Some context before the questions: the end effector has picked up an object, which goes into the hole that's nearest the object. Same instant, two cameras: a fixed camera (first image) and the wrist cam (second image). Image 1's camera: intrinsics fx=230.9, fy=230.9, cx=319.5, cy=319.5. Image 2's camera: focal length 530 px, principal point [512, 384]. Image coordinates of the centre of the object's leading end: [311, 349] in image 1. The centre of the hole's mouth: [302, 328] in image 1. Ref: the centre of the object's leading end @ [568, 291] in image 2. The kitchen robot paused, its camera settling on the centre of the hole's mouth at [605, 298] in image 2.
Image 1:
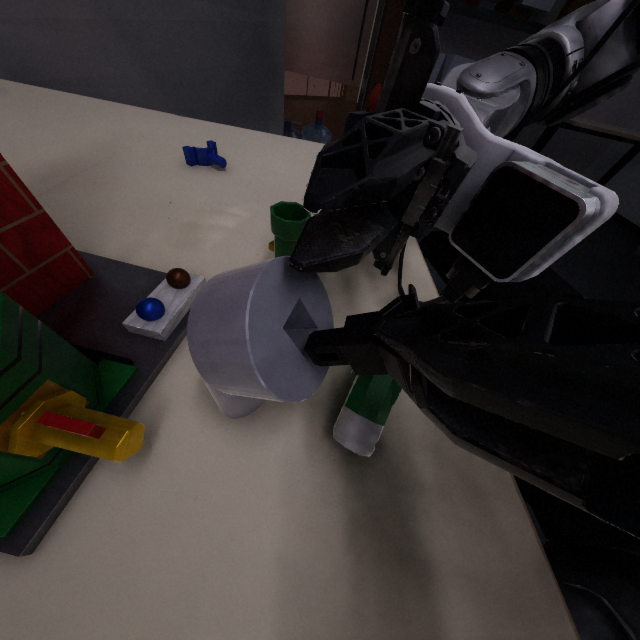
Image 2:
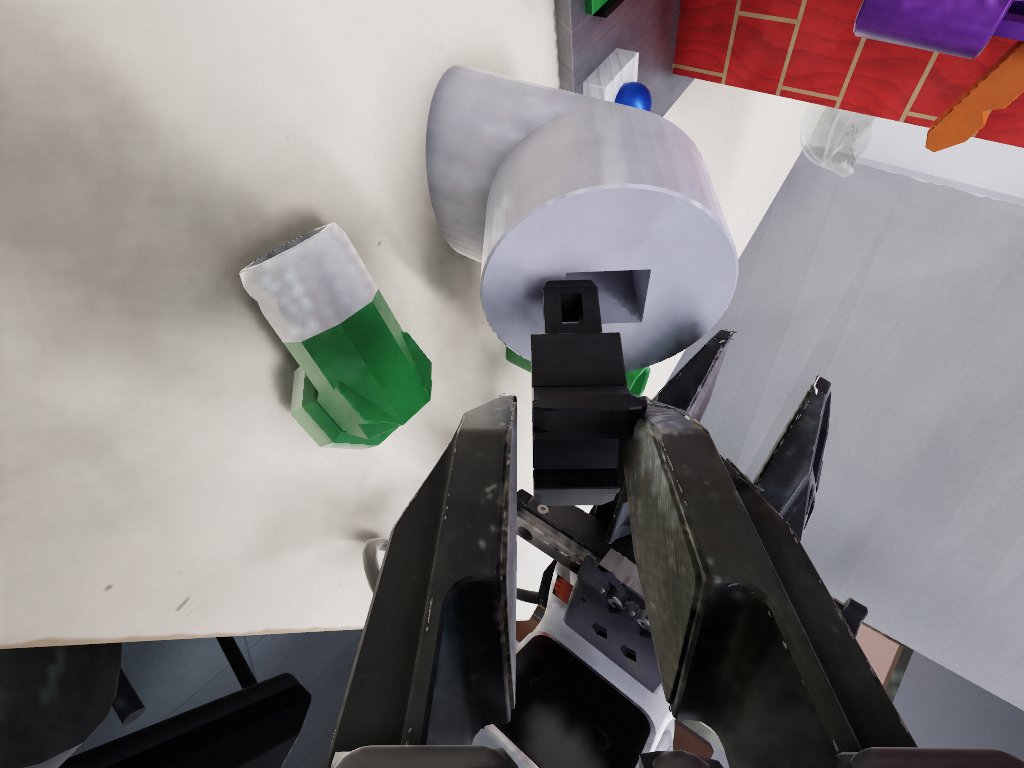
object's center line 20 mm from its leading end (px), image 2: [573, 362]
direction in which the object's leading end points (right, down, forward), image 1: [-0.88, 0.14, 0.45]

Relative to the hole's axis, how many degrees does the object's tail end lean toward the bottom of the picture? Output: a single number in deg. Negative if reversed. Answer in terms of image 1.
-4

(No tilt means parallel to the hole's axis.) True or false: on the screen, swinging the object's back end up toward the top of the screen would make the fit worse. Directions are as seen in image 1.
True

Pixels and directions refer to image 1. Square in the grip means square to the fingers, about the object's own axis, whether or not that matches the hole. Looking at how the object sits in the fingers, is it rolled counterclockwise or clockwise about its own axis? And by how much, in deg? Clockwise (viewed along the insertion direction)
1 degree counterclockwise
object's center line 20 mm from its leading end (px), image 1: [355, 345]

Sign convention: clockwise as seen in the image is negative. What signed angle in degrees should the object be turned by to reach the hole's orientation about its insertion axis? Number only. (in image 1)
2

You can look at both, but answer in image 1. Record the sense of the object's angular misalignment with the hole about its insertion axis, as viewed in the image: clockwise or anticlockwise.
clockwise
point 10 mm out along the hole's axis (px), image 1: [322, 326]
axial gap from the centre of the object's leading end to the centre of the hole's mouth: 1.7 mm
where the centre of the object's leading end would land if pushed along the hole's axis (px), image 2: [568, 286]
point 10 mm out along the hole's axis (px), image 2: [609, 329]

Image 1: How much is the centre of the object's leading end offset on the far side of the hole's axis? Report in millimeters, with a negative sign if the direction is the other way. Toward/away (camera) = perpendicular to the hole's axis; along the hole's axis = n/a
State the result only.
+3.9
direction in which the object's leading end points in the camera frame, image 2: [0.00, -0.85, 0.53]

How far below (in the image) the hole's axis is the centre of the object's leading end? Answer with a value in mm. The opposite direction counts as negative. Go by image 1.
+9.2

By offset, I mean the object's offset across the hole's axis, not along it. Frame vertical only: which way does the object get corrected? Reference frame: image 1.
Toward the top
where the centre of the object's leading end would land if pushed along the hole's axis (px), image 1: [307, 349]

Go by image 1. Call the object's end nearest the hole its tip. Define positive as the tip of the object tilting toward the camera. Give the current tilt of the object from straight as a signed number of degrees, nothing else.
3

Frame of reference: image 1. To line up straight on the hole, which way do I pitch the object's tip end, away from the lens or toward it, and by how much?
Away from the lens, 3°
